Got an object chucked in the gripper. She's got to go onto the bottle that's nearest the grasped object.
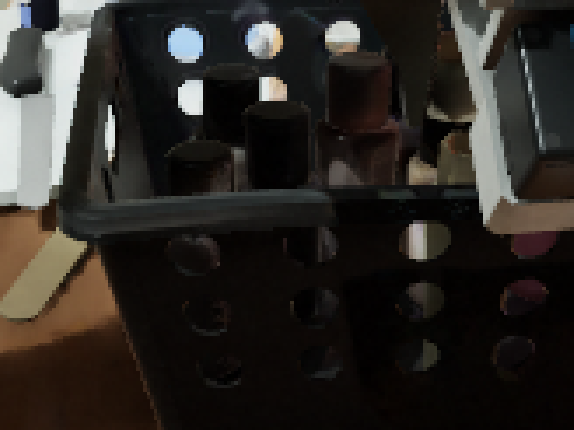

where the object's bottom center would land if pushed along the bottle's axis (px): [459, 142]
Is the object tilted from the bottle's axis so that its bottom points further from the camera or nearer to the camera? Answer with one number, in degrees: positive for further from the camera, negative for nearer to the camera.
3
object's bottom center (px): [462, 105]
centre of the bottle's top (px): [477, 144]
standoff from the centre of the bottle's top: 13 mm
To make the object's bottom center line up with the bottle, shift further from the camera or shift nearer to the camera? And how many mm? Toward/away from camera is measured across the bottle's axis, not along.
Unclear from this view: probably between 3 mm nearer and 9 mm further. A closer look or another angle would help.
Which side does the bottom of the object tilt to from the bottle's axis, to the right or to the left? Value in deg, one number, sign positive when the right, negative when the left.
4
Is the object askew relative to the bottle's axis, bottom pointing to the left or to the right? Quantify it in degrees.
right, 4°
